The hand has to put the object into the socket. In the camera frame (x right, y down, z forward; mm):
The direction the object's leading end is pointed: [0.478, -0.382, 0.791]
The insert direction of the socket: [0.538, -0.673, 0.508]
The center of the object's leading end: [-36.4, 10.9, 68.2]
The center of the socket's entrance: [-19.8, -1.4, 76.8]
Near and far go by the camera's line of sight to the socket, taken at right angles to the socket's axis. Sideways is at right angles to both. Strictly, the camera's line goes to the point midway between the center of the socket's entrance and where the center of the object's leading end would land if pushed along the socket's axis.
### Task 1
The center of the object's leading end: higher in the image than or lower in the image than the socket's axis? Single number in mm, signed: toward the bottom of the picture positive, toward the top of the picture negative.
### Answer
-4

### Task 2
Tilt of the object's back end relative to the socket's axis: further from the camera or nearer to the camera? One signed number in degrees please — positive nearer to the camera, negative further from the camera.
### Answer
20

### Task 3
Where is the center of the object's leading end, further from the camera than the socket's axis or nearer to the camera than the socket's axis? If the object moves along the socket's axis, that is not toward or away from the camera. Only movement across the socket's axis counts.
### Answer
Further

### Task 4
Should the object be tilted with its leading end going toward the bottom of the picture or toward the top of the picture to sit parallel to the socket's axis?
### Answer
Up
